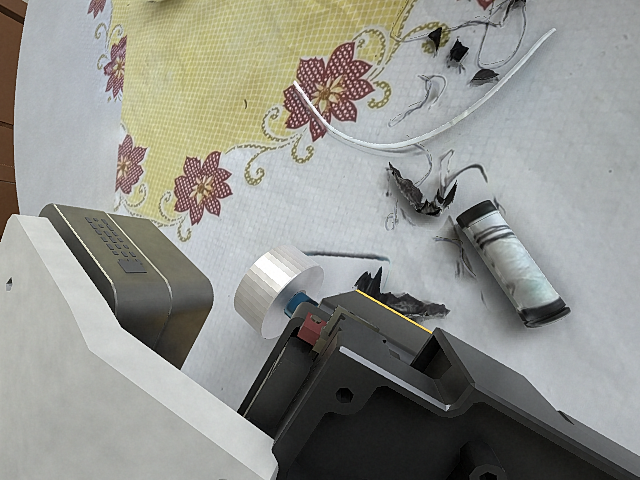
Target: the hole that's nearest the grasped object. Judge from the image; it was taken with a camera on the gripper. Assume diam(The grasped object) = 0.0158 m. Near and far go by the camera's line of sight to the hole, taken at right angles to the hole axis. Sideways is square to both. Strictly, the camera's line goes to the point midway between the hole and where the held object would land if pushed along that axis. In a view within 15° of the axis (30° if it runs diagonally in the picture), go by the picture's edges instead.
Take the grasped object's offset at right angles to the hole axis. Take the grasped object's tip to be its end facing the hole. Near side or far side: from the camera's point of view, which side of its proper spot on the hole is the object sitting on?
Near side
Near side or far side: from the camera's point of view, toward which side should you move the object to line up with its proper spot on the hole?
Far side
